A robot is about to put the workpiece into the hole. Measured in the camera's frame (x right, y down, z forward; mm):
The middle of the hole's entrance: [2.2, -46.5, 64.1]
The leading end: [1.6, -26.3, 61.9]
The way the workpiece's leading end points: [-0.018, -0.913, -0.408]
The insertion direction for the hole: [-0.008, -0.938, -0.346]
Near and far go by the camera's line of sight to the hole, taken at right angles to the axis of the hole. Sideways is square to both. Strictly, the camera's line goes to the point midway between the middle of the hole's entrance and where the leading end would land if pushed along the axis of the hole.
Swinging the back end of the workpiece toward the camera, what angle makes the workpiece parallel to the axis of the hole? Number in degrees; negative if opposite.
+4
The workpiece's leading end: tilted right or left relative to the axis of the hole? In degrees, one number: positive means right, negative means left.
0
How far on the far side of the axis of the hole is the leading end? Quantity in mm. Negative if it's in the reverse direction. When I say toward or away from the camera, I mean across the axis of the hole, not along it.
-9
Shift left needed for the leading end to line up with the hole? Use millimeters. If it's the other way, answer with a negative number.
0
